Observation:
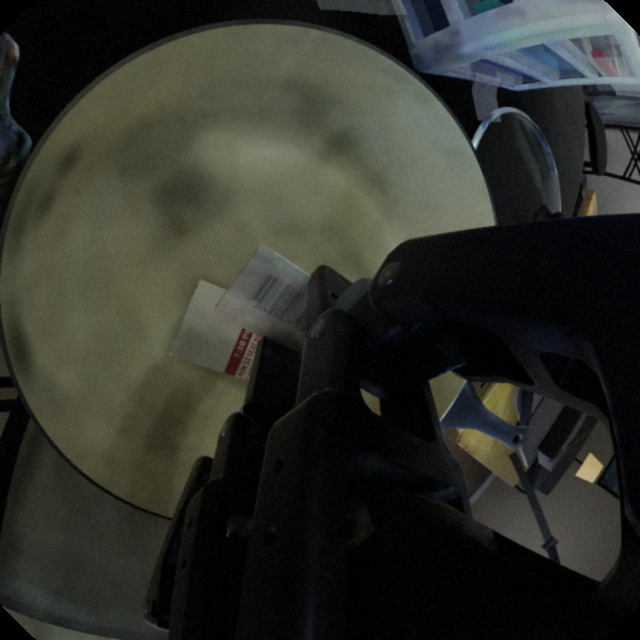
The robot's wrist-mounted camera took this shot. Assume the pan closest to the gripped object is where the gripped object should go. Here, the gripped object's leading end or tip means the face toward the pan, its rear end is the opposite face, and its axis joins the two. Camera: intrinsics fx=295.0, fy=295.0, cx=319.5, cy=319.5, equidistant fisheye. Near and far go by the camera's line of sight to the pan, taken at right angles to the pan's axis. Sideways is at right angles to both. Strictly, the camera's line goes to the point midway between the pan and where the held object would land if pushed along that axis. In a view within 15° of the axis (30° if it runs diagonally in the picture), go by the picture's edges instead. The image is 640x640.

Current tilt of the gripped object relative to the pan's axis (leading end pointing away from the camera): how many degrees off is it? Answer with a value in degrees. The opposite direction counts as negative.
2

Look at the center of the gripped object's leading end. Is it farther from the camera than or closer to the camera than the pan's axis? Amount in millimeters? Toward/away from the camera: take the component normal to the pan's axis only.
Closer, 12 mm

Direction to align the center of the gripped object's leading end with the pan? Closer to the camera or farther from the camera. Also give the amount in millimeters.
Farther, 12 mm

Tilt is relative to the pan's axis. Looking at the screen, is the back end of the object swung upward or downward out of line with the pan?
downward

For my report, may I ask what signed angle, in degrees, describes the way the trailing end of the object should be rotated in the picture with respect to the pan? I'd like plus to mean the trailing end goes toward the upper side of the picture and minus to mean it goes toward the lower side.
+24°

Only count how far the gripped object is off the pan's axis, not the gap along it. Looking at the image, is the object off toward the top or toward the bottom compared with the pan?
It's off toward the top of the image.

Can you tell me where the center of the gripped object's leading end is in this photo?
(319, 324)

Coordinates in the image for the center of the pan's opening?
(316, 337)

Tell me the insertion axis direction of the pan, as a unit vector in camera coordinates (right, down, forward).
[-0.43, -0.33, 0.84]

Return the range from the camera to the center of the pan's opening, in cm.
12.7 cm

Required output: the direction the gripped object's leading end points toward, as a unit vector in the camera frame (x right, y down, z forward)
[-0.11, -0.59, 0.80]

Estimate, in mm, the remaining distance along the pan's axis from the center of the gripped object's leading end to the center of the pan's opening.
14 mm

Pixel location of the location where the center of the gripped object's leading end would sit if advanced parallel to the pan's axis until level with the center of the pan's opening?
(304, 312)
